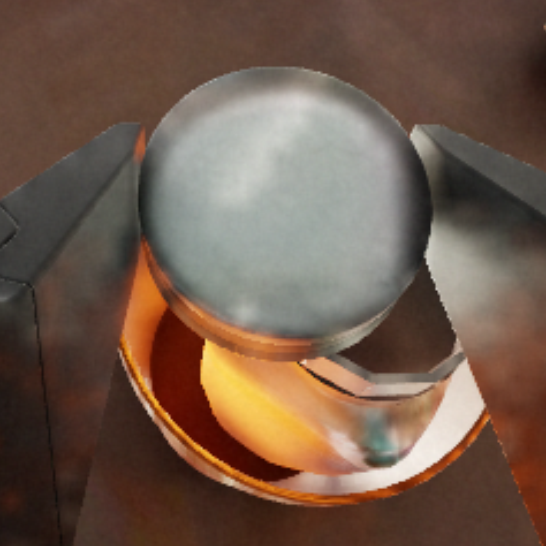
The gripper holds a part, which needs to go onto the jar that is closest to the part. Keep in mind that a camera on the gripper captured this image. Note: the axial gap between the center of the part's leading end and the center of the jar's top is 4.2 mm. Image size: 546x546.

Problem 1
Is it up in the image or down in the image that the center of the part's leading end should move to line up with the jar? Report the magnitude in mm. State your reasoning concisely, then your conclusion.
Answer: Lower end at (276, 220), jar at (383, 265)
Gap along the axis ≈ 4.2 mm
Pushed straight on, it lands at (272, 230)
Its miss has a component of 31.4 px up in the image
Scale that way ≈ 6.06 px/mm
Offset = 31.4 / 6.06 = 5.2 mm
Answer: down, 5.2 mm

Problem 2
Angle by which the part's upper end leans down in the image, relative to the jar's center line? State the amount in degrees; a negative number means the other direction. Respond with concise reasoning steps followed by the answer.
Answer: Lower end at (276, 220)
10 mm back along its center line: (283, 193)
If it were straight, that would be at (287, 193)
The difference has a component of 0.6 px down in the image
At about 6.4 px/mm, that's 0.6 / 6.4 = 0.1 mm
Its upper end leans asin(0.1 / 10) = 1° that way, so its lower end points up in the image
Answer: +1

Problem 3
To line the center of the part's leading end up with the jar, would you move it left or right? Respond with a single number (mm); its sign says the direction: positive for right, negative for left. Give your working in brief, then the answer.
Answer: Lower end at (276, 220), jar at (383, 265)
Gap along the axis ≈ 4.2 mm
Pushed straight on, it lands at (272, 230)
Its miss has a component of 108.3 px left
Scale that way ≈ 6.18 px/mm
Offset = 108.3 / 6.18 = 17.5 mm
Answer: +17.5

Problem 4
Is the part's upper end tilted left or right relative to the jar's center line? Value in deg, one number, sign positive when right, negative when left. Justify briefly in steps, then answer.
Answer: Lower end at (276, 220)
10 mm back along its center line: (283, 193)
If it were straight, that would be at (287, 193)
The difference has a component of 4.7 px left
At about 6.88 px/mm, that's 4.7 / 6.88 = 0.7 mm
Its upper end leans asin(0.7 / 10) = 4° that way, so its lower end points right
Answer: -4

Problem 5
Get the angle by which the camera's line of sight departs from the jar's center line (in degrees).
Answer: 27°

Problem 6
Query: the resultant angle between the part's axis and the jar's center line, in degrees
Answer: 4°
